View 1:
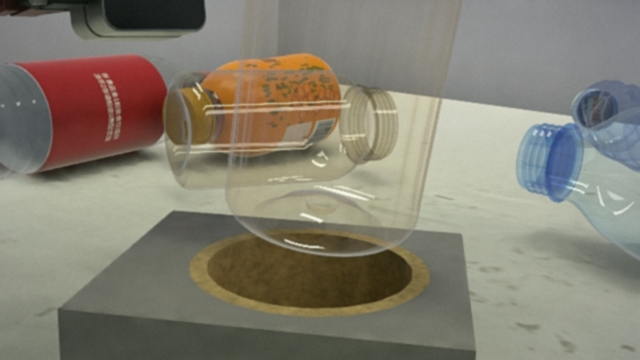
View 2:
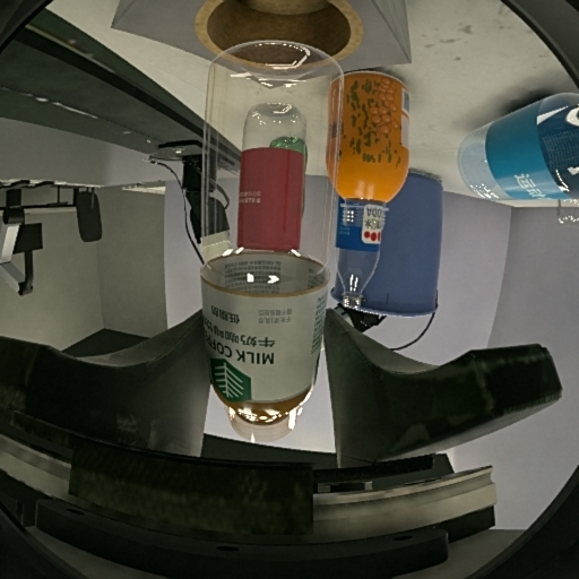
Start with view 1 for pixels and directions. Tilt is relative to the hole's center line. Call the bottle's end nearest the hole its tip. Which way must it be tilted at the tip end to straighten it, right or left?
right
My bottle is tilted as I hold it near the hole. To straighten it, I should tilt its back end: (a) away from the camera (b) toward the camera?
a
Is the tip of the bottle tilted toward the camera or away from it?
away
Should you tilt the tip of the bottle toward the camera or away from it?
toward
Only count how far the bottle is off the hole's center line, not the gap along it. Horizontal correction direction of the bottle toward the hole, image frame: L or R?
L
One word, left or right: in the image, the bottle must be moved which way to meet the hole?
left
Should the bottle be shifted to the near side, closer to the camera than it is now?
No
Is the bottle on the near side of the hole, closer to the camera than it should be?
Yes
